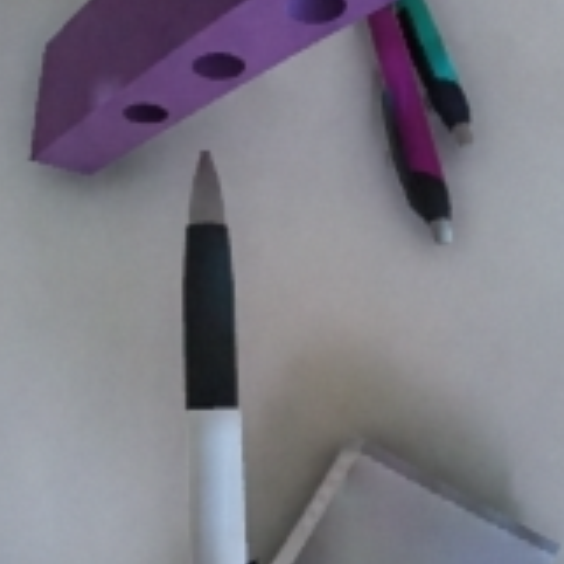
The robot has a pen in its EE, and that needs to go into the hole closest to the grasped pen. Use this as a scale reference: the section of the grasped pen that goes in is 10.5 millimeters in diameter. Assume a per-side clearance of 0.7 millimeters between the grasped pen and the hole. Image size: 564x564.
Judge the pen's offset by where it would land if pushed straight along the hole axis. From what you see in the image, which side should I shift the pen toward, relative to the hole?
The right

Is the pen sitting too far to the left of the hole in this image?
Yes

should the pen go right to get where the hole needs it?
yes

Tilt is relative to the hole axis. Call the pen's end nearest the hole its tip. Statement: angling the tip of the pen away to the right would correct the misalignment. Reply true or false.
true

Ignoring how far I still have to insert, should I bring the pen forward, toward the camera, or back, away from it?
I should bring it forward.

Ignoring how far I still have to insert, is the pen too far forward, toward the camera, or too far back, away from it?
It's too far back.
